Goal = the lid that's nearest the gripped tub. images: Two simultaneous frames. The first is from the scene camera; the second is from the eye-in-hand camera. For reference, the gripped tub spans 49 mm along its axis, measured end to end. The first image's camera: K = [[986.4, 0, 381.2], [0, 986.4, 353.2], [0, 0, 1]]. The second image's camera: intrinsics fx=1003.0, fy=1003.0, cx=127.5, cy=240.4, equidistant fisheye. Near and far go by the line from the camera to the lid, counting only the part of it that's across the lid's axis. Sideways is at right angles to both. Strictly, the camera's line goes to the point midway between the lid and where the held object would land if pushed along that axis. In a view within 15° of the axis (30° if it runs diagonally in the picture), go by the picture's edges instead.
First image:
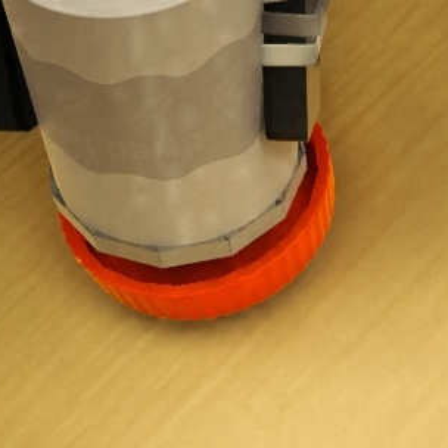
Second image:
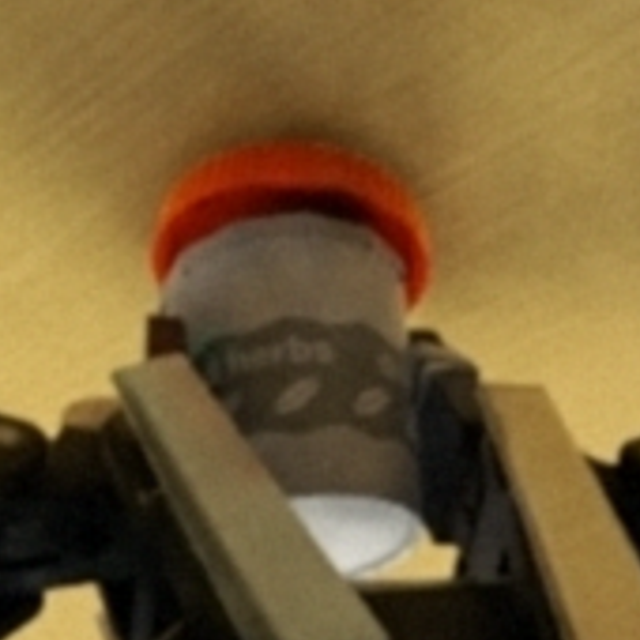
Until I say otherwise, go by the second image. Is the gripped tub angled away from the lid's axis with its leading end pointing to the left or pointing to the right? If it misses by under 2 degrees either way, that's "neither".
left
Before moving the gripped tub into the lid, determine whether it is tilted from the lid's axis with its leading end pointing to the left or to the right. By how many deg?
8 degrees left
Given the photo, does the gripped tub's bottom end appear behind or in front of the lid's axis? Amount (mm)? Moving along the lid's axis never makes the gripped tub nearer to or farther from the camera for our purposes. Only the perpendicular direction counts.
0.6 mm behind
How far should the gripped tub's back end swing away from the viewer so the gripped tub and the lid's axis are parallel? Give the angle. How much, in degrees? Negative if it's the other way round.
1
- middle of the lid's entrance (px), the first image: (192,177)
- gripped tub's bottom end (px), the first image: (180,164)
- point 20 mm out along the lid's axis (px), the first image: (158,103)
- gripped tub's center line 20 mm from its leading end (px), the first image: (160,82)
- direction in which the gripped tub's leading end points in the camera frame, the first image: [-0.01, 0.50, 0.86]
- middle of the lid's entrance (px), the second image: (289,275)
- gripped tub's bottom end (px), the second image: (283,297)
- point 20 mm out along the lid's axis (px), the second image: (284,366)
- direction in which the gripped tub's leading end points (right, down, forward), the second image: [0.01, -0.75, 0.66]
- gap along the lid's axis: 4.7 mm
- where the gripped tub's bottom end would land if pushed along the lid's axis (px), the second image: (285,276)
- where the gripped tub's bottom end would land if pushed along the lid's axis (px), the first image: (188,180)
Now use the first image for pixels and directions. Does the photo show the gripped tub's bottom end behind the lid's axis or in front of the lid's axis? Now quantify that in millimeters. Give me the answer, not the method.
0.3 mm in front
